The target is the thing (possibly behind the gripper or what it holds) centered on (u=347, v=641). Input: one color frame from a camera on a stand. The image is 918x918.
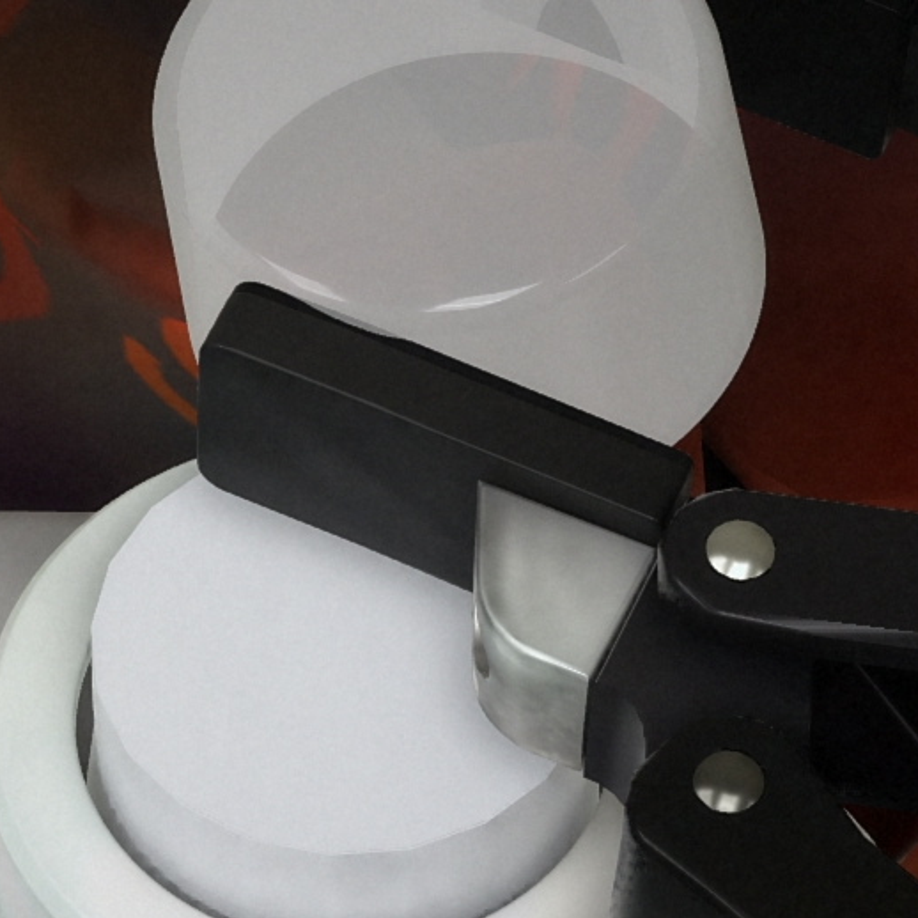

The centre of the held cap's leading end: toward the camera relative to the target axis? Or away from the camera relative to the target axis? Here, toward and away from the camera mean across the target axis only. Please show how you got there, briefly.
Leading end at (474, 277), target at (347, 641)
Gap along the axis ≈ 15.8 mm
Pushed straight on, it lands at (469, 396)
Its miss has a component of 248.7 px away from the camera
Scale that way ≈ 10.24 px/mm
Offset = 248.7 / 10.24 = 24.3 mm
Answer: Away
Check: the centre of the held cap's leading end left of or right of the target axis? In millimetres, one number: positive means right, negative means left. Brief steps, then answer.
Leading end at (474, 277), target at (347, 641)
Gap along the axis ≈ 15.8 mm
Pushed straight on, it lands at (469, 396)
Its miss has a component of 115.7 px right
Scale that way ≈ 12.6 px/mm
Offset = 115.7 / 12.6 = 9.2 mm
Answer: 9.2
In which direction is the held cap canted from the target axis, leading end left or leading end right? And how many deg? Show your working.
Leading end at (474, 277)
20 mm back along its center line: (446, 129)
If it were straight, that would be at (480, 119)
The difference has a component of 33.2 px left
At about 13.03 px/mm, that's 33.2 / 13.03 = 2.5 mm
Its tail end leans asin(2.5 / 20) = 7° that way, so its leading end points right
Answer: Right, 7°
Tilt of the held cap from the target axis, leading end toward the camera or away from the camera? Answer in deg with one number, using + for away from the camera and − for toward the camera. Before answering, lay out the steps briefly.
If it were straight, the held cap would be seen about 37° from end-on
It's seen about 35° from end-on
Its tail end leans 37 - 35 = 2° toward the camera, so its leading end points away from the camera
Answer: 2
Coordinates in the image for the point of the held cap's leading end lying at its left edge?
(184, 290)
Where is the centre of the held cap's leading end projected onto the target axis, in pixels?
(349, 525)
